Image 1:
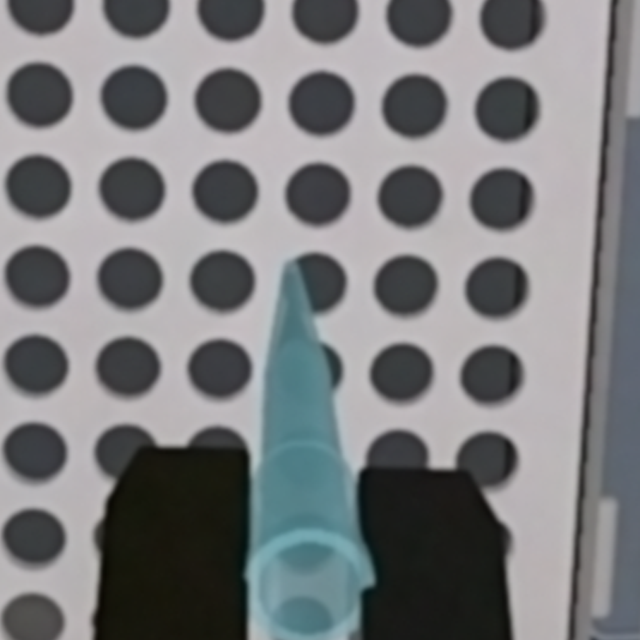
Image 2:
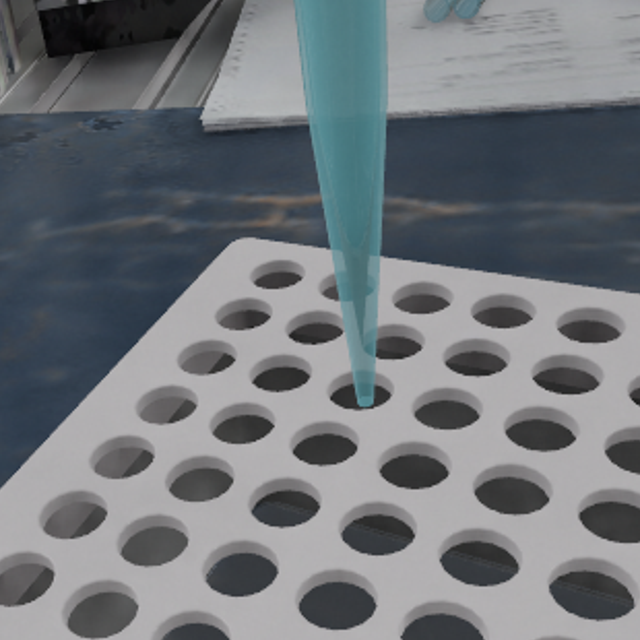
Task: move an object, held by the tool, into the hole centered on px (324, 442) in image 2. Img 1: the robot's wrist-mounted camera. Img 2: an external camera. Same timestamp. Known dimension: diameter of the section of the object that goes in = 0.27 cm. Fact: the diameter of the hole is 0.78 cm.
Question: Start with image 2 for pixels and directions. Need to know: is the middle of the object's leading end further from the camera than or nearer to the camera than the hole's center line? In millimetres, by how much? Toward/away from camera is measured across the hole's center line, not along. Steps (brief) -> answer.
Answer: Image 2: leading end at (365, 401), hole at (324, 442)
Image 1: leading end at (290, 266), hole at (225, 193)
Let g be the gap along the axis, d the offset away from image 2's camera, and s the offset to the right in image 2
s ≈ 4.4 mm
In image 2 it looks 3.8 mm out along the axis: 0.76 g + 0.65 d - 0.02 s = 3.8
In image 1 it looks 7.9 mm out along the axis: 0.21 g - 0.91 d - 0.36 s = 7.9
Solving: g = 11.7 mm, d = -7.7 mm
Answer: Nearer, 7.7 mm
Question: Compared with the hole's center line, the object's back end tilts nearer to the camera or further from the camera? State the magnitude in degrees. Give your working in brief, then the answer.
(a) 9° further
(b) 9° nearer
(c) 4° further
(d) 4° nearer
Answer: If it were straight, the object would be seen about 52° from end-on
It's seen about 48° from end-on
Its back end leans 52 - 48 = 4° nearer to the camera, so its leading end points further from the camera
Answer: d
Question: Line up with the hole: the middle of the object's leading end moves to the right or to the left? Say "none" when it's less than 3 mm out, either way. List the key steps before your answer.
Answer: Leading end at (365, 401), hole at (324, 442)
Gap along the axis ≈ 11.6 mm
Pushed straight in, it lands at (365, 487)
Its miss has a component of 40.1 px to the right
Scale that way ≈ 9.16 px/mm
Offset = 40.1 / 9.16 = 4.4 mm
Answer: Left
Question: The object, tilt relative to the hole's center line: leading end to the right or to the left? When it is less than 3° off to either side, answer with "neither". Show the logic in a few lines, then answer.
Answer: Leading end at (365, 401)
30 mm back along its center line: (347, 111)
If it were straight, that would be at (364, 97)
The difference has a component of 17.6 px to the left
At about 13.19 px/mm, that's 17.6 / 13.19 = 1.3 mm
Its back end leans asin(1.3 / 30) = 2° that way, so its leading end points to the right
Answer: neither
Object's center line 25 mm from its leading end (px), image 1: (295, 353)
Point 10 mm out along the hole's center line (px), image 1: (225, 213)
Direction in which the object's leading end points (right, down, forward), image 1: [-0.03, -0.25, 0.97]
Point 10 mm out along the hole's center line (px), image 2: (321, 370)
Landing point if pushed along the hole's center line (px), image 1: (286, 240)
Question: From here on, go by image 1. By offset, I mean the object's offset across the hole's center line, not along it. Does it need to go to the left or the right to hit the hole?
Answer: left
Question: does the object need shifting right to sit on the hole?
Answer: no
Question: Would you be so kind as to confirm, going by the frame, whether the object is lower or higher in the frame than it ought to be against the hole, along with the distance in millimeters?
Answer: Lower, 5.6 mm
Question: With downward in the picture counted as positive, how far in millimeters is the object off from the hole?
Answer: +5.6 mm
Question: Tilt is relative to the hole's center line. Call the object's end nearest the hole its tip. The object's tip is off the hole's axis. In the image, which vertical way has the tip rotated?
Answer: Up
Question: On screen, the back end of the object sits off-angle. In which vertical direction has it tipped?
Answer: Down
